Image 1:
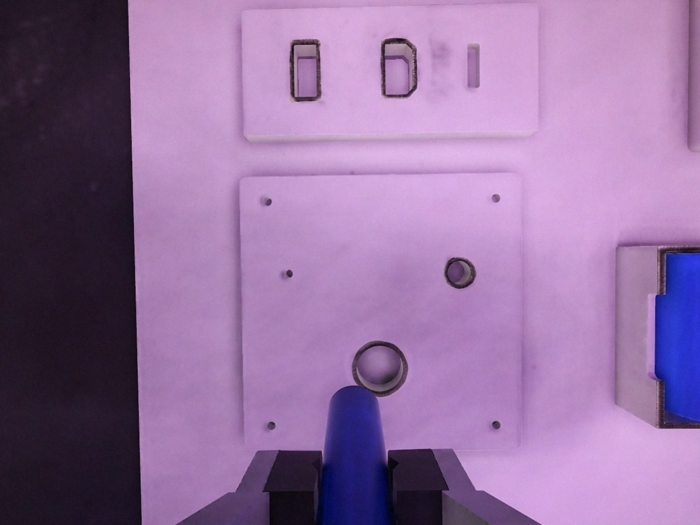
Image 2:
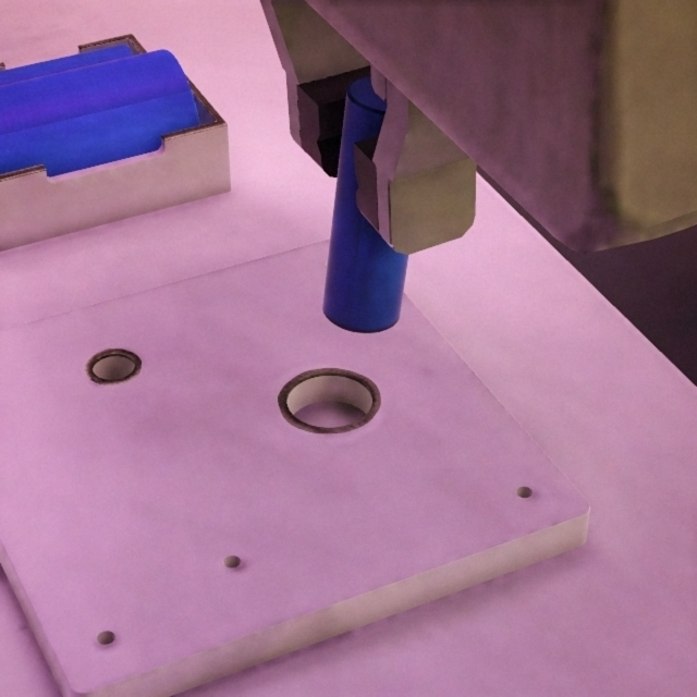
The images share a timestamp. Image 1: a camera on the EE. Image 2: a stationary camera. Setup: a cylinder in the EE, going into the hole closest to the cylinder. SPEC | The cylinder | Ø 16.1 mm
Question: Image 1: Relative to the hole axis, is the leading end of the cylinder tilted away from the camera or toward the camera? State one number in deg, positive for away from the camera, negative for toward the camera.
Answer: -7
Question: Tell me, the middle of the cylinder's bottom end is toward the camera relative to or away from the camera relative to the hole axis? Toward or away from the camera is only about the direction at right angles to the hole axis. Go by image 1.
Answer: away
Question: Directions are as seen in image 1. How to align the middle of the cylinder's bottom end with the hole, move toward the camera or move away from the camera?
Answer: toward
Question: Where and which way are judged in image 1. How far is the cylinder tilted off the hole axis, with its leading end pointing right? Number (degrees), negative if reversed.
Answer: 0
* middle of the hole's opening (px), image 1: (380, 369)
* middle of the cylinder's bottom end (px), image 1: (354, 408)
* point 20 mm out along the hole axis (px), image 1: (384, 388)
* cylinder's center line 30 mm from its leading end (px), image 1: (354, 482)
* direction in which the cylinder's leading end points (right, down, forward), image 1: [0.01, -0.15, 0.99]
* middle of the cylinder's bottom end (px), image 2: (361, 312)
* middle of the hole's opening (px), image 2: (329, 399)
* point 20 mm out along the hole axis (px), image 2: (328, 326)
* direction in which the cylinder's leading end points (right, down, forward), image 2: [-0.10, 0.82, 0.56]
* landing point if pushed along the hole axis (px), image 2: (361, 423)
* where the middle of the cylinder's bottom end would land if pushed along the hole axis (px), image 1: (354, 375)
